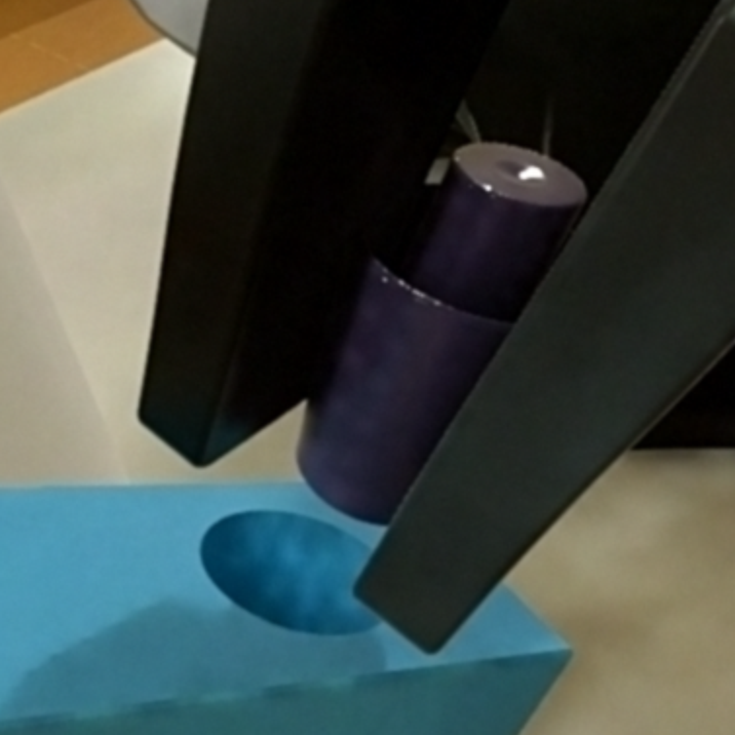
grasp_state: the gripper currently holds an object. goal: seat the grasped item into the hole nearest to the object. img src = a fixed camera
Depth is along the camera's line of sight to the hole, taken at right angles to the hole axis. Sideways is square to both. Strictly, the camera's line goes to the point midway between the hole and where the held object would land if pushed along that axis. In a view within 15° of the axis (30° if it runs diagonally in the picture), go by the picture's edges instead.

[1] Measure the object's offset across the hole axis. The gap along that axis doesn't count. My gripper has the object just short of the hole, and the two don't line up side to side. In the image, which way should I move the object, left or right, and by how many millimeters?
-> Left, 3.6 mm

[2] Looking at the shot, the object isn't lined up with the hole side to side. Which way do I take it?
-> Left

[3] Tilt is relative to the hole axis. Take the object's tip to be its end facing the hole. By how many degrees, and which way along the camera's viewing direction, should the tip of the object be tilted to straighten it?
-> 18° toward the camera

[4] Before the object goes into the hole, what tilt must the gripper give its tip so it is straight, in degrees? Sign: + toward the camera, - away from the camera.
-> +18°

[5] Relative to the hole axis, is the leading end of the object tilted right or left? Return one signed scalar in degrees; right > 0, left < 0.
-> -4

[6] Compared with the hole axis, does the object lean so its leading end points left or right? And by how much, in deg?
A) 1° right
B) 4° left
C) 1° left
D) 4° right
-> B
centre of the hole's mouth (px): (298, 565)
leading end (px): (372, 466)
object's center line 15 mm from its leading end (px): (436, 339)
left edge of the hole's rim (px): (204, 532)
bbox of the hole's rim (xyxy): [199, 509, 397, 635]
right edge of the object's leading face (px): (450, 495)
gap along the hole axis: 13.2 mm
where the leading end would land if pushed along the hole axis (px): (332, 572)
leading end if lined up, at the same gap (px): (334, 458)
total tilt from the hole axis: 18°
